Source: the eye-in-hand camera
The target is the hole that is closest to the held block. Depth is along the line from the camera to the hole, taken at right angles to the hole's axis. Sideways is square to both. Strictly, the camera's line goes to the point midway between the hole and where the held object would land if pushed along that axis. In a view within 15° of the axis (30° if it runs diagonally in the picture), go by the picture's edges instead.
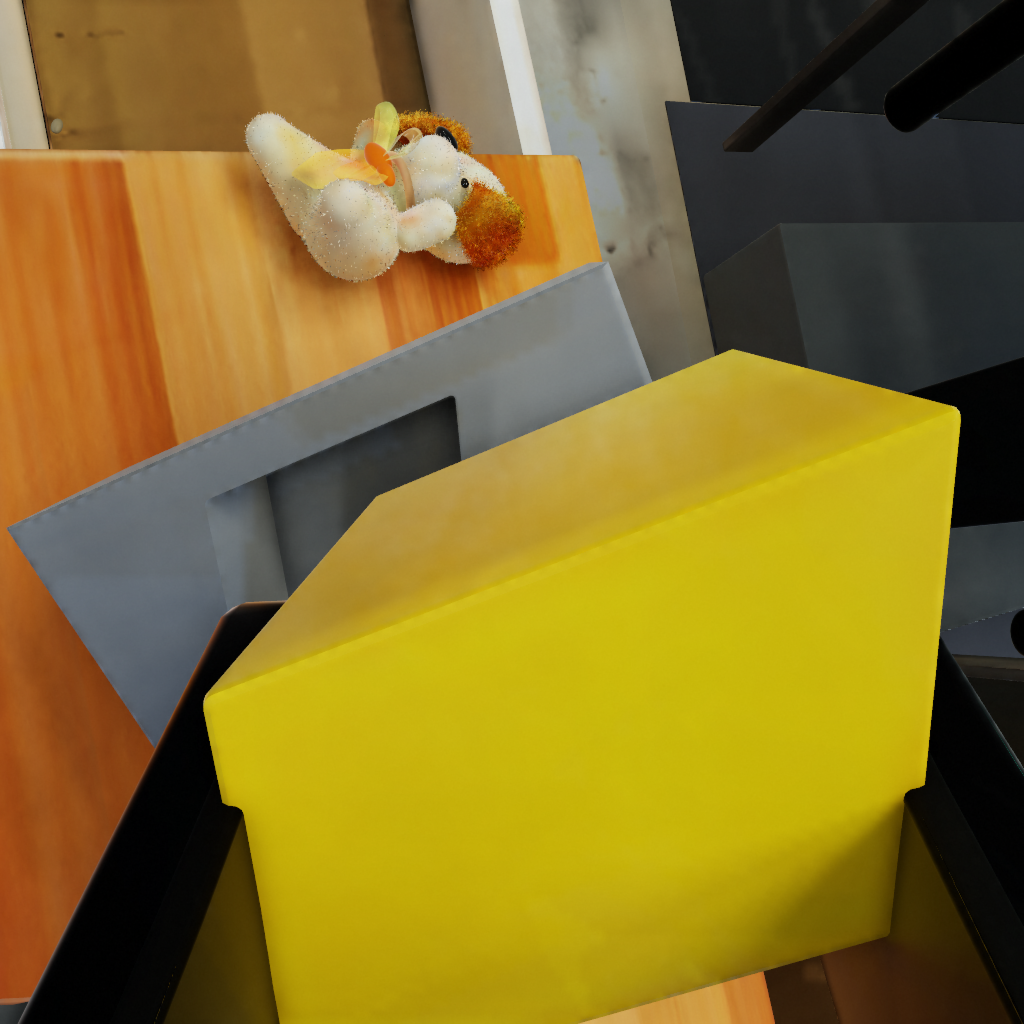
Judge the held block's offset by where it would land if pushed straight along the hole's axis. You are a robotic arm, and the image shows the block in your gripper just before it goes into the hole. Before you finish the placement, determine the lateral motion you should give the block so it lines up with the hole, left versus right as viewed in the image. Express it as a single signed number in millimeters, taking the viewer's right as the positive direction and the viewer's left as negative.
-25.0 mm
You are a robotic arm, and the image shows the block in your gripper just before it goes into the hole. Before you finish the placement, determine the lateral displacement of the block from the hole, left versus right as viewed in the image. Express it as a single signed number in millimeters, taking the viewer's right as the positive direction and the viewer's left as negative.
+25.0 mm
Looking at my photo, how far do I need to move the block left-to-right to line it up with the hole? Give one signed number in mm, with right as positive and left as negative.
-25.0 mm
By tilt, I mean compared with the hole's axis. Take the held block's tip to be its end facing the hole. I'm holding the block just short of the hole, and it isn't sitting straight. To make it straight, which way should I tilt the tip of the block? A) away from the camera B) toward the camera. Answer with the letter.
B
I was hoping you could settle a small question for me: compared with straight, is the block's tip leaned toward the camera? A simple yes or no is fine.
No
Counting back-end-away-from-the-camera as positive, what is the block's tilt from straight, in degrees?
-2 degrees
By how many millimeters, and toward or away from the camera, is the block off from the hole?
19.6 mm toward the camera.
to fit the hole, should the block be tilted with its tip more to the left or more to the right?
left
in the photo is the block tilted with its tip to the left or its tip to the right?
right
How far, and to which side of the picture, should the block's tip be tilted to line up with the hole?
2° to the left
